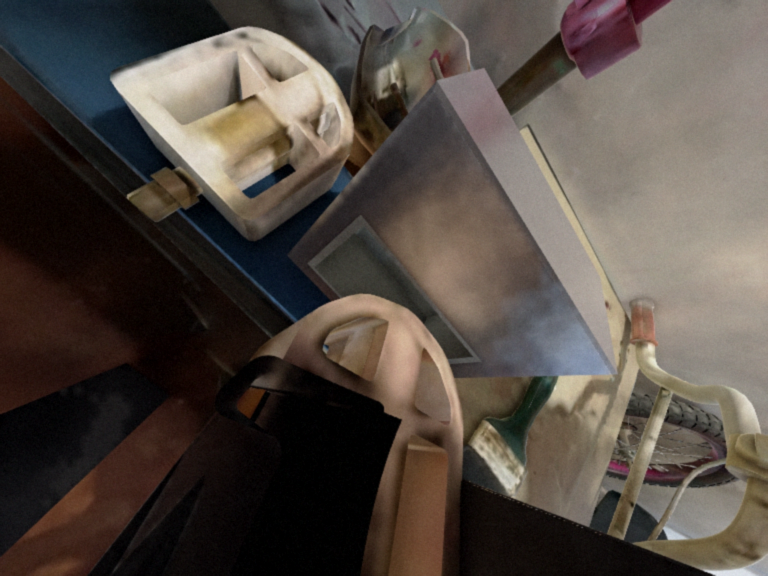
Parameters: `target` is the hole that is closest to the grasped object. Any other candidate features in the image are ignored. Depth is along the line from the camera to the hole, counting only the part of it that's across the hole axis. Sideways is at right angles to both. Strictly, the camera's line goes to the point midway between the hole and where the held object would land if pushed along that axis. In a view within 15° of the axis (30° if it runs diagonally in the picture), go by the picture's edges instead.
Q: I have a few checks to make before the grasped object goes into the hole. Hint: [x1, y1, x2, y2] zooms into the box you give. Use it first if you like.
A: [250, 150, 550, 450]
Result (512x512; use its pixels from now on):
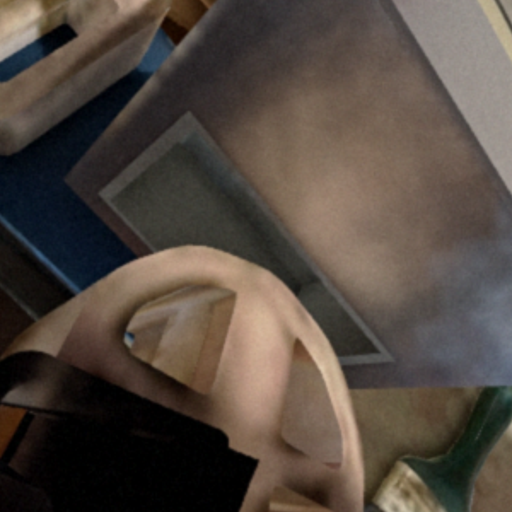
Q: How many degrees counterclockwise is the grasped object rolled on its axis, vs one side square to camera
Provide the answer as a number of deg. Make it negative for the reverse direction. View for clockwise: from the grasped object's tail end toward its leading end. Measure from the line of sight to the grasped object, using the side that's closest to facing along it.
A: -32
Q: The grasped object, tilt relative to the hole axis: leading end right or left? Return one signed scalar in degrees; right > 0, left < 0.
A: -14
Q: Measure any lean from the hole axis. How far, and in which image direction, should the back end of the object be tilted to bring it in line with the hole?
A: 14° to the left
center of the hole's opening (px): (237, 272)
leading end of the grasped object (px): (218, 300)
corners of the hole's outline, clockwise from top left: (109, 200), (194, 128), (381, 353), (264, 363)
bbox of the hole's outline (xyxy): [109, 128, 381, 363]
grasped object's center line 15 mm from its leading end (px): (198, 365)
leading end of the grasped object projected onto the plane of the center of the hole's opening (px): (237, 270)
